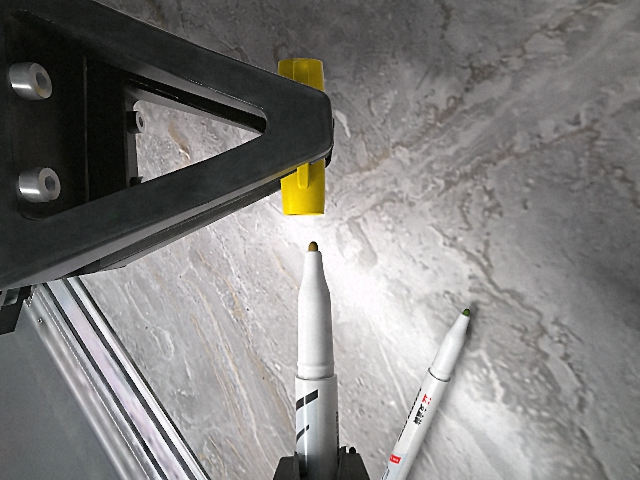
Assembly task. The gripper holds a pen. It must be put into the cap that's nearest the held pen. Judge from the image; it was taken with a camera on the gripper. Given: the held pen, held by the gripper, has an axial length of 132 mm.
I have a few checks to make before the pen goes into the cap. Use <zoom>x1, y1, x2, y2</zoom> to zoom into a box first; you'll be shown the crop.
<zoom>230, 170, 430, 370</zoom>
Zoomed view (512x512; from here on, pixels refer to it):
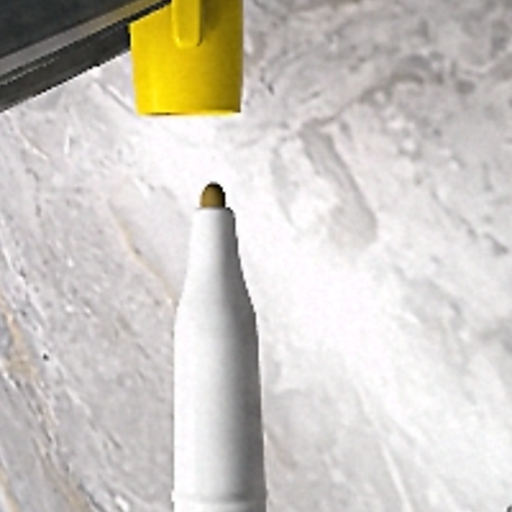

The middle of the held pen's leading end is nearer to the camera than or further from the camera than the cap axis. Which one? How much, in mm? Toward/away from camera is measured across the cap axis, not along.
Unclear from this view: somewhere between 28 mm nearer and 4 mm nearer. I'd look again from closer, or from another side.

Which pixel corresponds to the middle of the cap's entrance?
(189, 114)

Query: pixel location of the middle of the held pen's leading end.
(212, 181)

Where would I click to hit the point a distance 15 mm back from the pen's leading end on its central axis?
(216, 337)

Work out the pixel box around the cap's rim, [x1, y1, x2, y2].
[143, 112, 235, 116]

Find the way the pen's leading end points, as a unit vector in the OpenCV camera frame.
[-0.03, -0.99, 0.14]

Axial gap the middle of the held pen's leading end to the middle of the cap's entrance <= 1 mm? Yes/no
No

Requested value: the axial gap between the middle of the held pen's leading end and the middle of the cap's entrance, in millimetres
7

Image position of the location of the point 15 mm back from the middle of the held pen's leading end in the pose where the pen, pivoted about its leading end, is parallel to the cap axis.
(216, 334)

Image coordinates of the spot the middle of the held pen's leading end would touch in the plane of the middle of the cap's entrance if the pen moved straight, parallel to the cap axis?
(211, 110)

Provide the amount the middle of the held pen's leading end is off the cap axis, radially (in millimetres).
7
